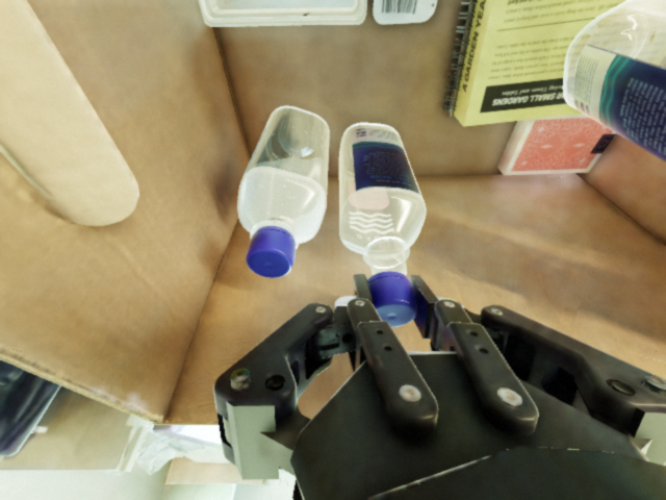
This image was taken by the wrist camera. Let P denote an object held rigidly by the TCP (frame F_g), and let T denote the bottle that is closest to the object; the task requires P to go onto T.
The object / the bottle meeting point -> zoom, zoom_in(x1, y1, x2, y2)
zoom_in(340, 230, 450, 340)
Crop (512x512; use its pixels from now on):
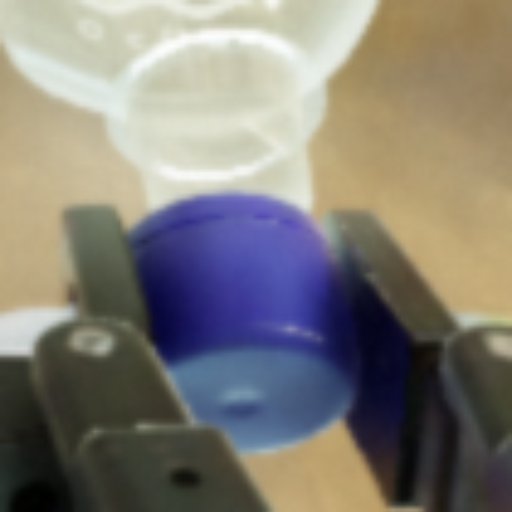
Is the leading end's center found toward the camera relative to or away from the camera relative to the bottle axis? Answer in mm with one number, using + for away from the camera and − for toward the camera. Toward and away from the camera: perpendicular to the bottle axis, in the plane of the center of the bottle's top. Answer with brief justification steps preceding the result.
Leading end at (218, 257), bottle at (230, 205)
Gap along the axis ≈ 13.3 mm
Pushed straight on, it lands at (206, 179)
Its miss has a component of 29.4 px toward the camera
Scale that way ≈ 4.38 px/mm
Offset = 29.4 / 4.38 = 6.7 mm
Answer: -6.7
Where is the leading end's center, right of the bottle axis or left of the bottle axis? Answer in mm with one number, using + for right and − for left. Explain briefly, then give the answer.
Leading end at (218, 257), bottle at (230, 205)
Gap along the axis ≈ 13.3 mm
Pushed straight on, it lands at (206, 179)
Its miss has a component of 20.1 px left
Scale that way ≈ 7.19 px/mm
Offset = 20.1 / 7.19 = 2.8 mm
Answer: -2.8
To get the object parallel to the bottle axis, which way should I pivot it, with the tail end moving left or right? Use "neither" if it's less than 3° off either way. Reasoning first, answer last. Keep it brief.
Leading end at (218, 257)
20 mm back along its center line: (239, 390)
If it were straight, that would be at (239, 392)
The difference has a component of 0.0 px left
At about 8.38 px/mm, that's 0.0 / 8.38 = 0.0 mm
Its tail end leans asin(0.0 / 20) = 0° that way
Answer: neither
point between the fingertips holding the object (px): (212, 269)
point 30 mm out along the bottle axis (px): (263, 392)
